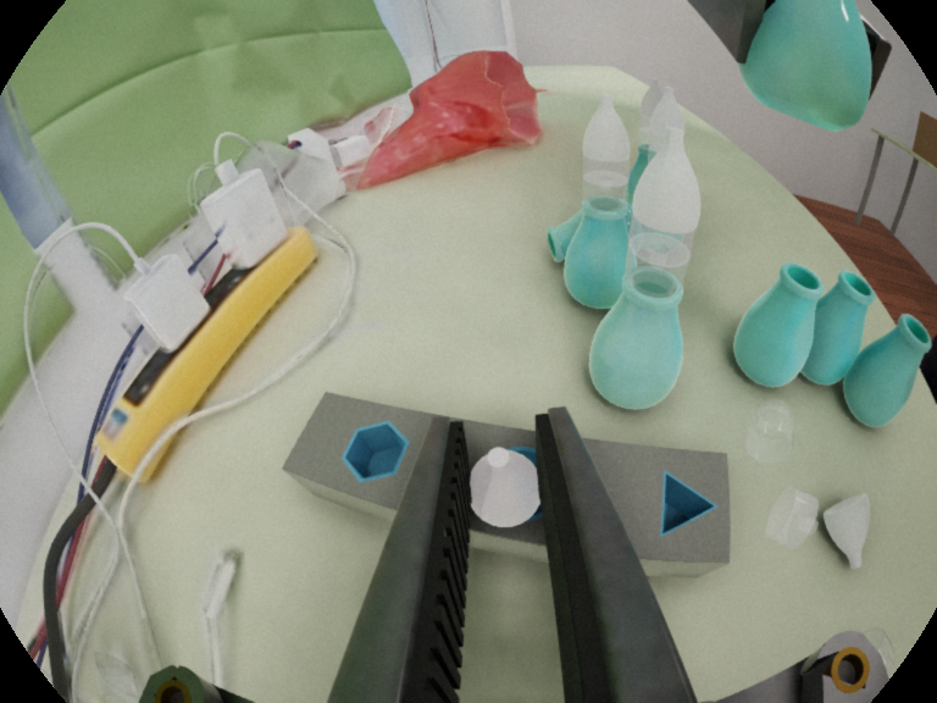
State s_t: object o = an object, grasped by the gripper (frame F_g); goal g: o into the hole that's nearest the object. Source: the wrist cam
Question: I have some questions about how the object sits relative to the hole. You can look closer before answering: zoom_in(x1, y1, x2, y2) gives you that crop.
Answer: zoom_in(400, 410, 600, 610)
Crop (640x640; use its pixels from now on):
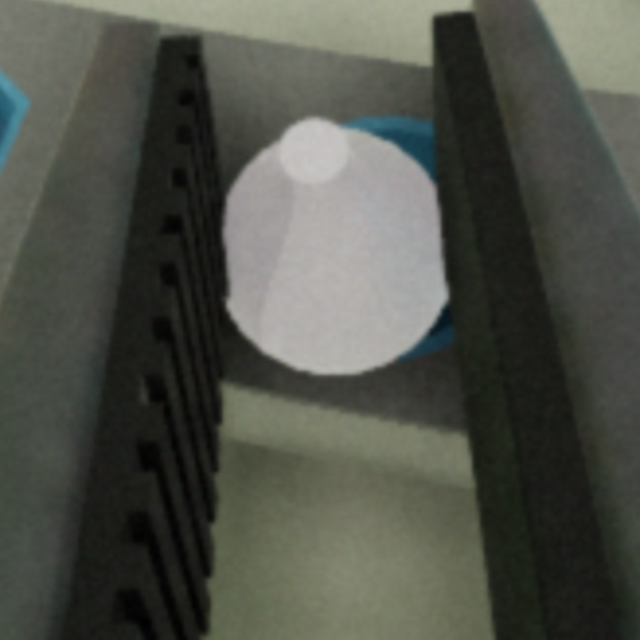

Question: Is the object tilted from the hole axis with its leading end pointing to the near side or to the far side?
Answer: Far side
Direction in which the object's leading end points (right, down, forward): [0.15, 0.63, 0.76]
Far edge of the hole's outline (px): (369, 130)
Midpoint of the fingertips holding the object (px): (326, 148)
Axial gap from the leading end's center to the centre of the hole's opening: 2.8 mm
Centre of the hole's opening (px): (383, 233)

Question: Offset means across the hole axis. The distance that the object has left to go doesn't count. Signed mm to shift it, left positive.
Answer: -4.3 mm

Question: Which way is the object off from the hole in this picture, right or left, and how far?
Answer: Left, 4.3 mm
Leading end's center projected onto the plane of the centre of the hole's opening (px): (339, 276)

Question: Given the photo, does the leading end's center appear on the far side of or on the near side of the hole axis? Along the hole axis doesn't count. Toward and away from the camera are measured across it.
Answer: Near side
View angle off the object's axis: 17°
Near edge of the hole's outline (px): (398, 344)
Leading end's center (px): (337, 265)
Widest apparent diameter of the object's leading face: 233 px
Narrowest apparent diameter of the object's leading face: 215 px
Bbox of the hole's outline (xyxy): [265, 129, 503, 345]
